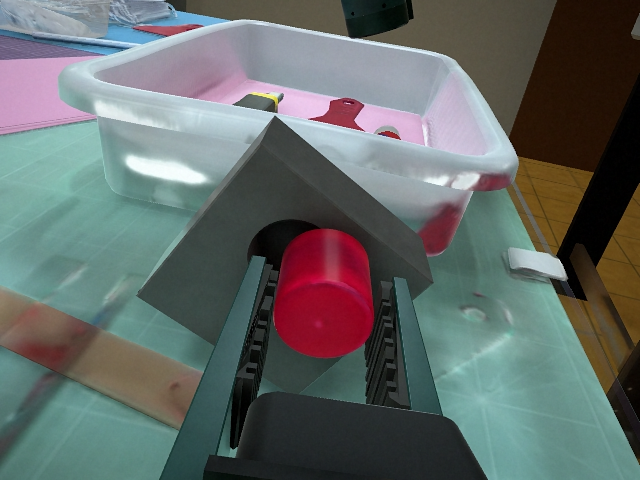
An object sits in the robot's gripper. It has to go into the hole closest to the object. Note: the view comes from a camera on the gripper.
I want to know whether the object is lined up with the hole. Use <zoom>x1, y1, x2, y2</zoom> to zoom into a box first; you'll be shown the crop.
<zoom>180, 100, 450, 370</zoom>
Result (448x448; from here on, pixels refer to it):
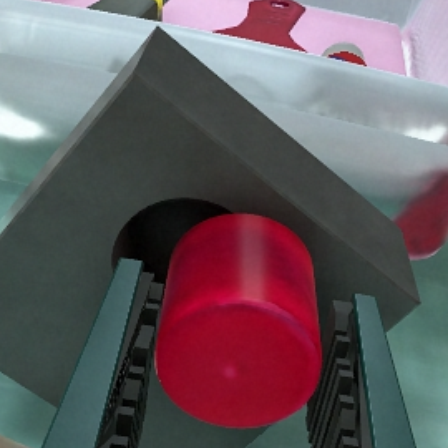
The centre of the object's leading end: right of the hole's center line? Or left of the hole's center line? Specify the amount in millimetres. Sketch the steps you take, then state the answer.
Leading end at (240, 273), hole at (186, 265)
Gap along the axis ≈ 1.8 mm
Pushed straight in, it lands at (241, 268)
Its miss has a component of 54.3 px right
Scale that way ≈ 4.97 px/mm
Offset = 54.3 / 4.97 = 10.9 mm
Answer: right, 10.9 mm
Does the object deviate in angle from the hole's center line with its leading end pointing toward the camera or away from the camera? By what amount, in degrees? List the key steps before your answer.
If it were straight, the object would be seen about 32° from end-on
It's seen about 35° from end-on
Its rear end leans 35 - 32 = 3° away from the camera, so its leading end points toward the camera
Answer: toward, 3 degrees
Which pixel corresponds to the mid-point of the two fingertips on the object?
(237, 335)
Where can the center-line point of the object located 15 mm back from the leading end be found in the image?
(237, 320)
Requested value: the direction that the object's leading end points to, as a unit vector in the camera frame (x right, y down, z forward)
[0.05, -0.54, 0.84]
